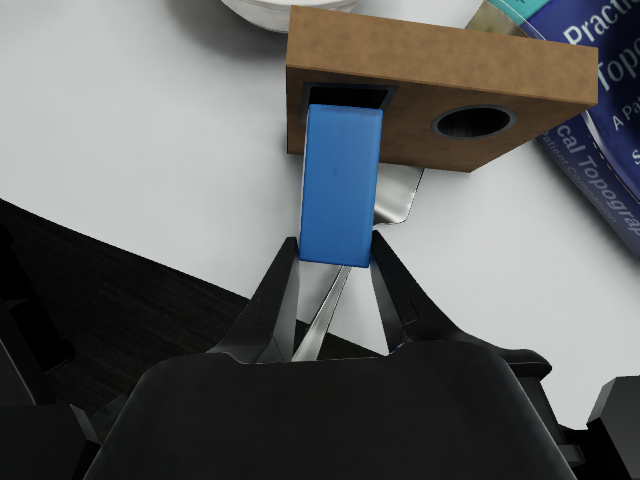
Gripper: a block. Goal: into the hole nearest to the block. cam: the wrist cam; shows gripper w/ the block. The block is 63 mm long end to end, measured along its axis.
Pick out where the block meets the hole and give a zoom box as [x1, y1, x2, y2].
[220, 0, 530, 310]
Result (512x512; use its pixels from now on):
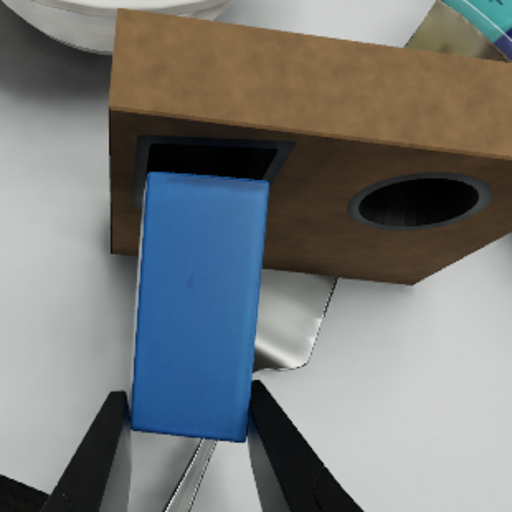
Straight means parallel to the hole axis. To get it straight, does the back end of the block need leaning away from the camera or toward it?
Toward the camera
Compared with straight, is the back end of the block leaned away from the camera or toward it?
Away from the camera
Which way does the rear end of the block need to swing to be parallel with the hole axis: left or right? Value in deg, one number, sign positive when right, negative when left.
1
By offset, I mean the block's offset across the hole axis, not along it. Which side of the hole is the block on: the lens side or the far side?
the lens side
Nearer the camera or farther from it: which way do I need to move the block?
Farther from it.
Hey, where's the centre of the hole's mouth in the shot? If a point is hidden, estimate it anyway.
(202, 179)
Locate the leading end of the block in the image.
(199, 190)
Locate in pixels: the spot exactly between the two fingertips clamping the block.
(180, 398)
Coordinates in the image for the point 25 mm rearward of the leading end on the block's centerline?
(191, 286)
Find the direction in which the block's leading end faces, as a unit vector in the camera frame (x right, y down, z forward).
[0.08, -0.99, -0.11]
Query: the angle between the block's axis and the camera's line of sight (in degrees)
76°
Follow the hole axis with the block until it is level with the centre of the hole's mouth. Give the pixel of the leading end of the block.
(200, 174)
